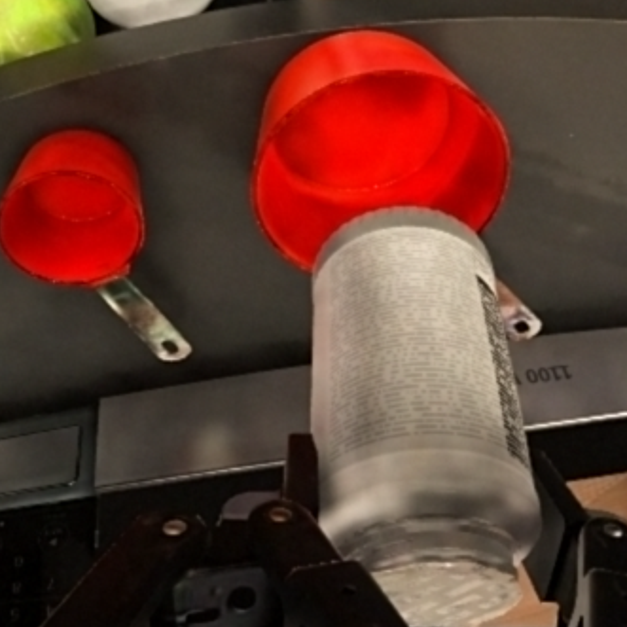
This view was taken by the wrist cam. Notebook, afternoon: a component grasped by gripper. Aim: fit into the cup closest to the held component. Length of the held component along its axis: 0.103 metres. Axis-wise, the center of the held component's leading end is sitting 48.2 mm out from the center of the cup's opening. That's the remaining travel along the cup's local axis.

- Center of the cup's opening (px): (384, 187)
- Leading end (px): (401, 271)
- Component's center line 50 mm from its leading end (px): (414, 404)
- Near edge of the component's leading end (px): (381, 205)
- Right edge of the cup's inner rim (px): (506, 154)
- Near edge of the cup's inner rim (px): (348, 82)
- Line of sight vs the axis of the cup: 38°
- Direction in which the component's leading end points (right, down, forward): [0.02, -0.86, 0.51]
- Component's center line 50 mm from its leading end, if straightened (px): (440, 407)
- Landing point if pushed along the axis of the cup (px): (372, 178)
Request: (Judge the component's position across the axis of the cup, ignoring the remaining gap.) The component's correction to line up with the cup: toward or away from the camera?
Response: Away
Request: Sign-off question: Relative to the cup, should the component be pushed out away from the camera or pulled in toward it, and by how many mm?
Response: Out away from the camera, 5.6 mm
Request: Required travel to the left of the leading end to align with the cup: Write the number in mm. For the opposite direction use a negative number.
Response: -2.8
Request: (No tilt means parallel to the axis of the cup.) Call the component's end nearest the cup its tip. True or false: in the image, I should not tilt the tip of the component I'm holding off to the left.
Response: False
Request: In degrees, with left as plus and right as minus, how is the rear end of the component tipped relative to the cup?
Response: +7°
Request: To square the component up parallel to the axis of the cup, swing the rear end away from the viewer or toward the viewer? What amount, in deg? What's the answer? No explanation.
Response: Away, 4°
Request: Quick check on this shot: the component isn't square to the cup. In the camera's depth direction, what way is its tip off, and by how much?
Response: Away from the camera, 4°
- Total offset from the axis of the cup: 6.3 mm
